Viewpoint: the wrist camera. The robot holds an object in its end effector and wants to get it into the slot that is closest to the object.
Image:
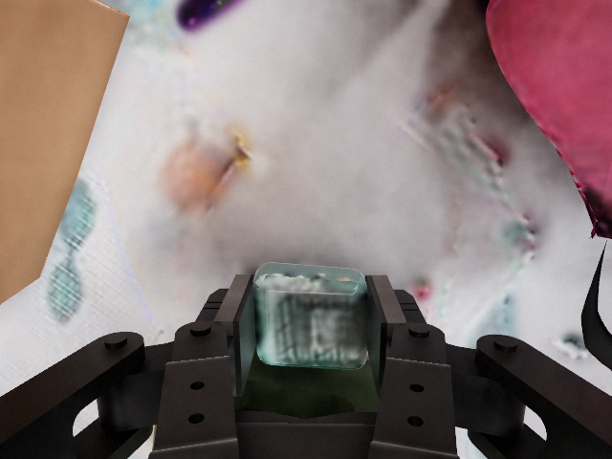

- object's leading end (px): (311, 359)
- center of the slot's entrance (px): (293, 405)
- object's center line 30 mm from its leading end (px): (316, 275)
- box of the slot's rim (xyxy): [230, 380, 354, 433]
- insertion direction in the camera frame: [-0.17, 0.95, 0.26]
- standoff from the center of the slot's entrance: 6.8 mm
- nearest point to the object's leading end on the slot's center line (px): (297, 386)
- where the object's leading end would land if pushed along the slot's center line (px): (307, 377)
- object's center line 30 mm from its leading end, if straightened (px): (328, 276)

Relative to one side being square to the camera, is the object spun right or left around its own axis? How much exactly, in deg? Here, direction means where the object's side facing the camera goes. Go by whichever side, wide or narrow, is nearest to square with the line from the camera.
right, 1 degree

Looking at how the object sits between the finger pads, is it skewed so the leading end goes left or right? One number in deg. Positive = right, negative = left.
-3

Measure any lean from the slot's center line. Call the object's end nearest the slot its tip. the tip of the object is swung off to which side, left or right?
right

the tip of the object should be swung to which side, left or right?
left

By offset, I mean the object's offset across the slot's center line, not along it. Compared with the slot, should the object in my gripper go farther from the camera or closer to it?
It should go closer to the camera.

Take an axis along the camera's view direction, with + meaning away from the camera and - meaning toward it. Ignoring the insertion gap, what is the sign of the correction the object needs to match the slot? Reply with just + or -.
-
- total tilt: 7 degrees
